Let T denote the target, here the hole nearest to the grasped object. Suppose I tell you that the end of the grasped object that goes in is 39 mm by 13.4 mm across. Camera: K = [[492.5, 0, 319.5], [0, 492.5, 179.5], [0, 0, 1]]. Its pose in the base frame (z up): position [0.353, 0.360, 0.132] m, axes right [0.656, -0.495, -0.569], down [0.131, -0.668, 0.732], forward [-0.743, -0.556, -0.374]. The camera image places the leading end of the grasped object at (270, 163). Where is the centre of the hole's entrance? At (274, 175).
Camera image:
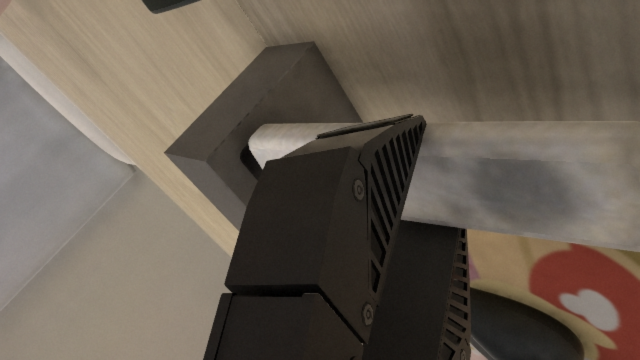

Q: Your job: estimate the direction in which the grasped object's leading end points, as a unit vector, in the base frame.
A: [-0.99, 0.05, 0.13]
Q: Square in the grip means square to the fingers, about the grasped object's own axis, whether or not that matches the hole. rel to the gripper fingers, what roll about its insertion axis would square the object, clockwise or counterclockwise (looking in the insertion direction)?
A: counterclockwise
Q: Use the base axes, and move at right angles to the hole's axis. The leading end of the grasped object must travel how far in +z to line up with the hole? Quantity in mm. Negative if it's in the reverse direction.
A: 0.8
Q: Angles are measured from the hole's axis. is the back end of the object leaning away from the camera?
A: yes
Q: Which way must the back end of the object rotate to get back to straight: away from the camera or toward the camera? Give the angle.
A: Toward the camera, 6°
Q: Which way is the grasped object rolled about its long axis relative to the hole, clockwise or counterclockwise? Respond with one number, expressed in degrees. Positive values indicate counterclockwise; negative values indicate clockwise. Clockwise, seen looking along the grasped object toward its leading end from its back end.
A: -5
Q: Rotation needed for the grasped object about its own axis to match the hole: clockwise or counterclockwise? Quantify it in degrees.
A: Counterclockwise, 5°
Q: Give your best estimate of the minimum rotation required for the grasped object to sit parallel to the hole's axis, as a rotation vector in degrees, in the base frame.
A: [0, -7, 3]
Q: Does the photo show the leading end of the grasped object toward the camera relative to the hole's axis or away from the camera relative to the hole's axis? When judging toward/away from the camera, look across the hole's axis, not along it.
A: Toward
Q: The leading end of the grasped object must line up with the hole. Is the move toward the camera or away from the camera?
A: Away
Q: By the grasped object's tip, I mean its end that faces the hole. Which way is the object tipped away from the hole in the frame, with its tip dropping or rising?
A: dropping
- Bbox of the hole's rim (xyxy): [236, 130, 307, 216]
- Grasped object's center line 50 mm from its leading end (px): (360, 170)
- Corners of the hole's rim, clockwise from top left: (259, 130), (307, 192), (287, 216), (236, 156)
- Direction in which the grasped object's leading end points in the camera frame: [-0.74, -0.07, 0.66]
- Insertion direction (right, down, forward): [-0.66, -0.13, 0.74]
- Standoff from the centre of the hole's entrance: 2.8 mm
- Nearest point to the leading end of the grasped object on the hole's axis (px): (277, 176)
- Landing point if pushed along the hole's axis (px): (266, 163)
